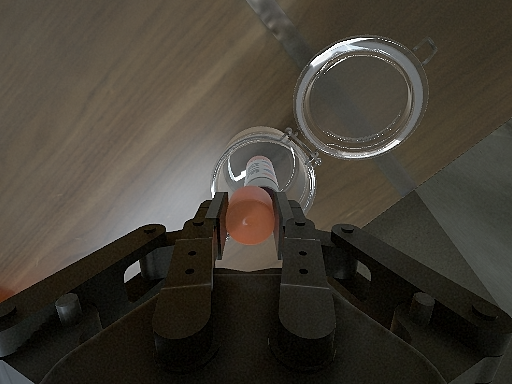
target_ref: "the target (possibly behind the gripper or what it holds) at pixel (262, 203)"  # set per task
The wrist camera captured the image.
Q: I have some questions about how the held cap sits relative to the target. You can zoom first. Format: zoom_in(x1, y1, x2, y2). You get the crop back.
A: zoom_in(190, 160, 290, 260)
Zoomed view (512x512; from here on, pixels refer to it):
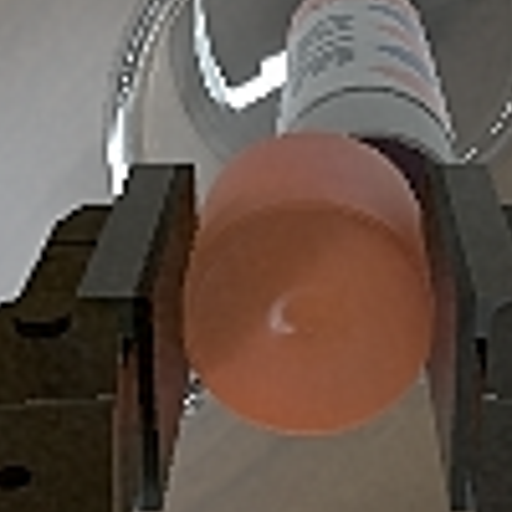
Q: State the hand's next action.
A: Shift the held cap 0.75 cm right and 0.28 cm away from the camera. Then push it straight on.
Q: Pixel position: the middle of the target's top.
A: (370, 222)
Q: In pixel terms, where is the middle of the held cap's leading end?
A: (310, 237)
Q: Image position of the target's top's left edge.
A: (272, 225)
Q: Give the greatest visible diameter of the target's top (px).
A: 194 px
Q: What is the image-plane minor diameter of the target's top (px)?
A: 179 px
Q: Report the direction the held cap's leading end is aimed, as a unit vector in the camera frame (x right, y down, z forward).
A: [-0.01, -0.32, 0.95]
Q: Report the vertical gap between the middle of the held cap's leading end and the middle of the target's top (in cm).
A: 1.16 cm
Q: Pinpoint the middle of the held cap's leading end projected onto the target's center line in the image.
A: (373, 256)
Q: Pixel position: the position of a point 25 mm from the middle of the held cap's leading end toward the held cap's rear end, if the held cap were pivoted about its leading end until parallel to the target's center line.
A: (307, 326)
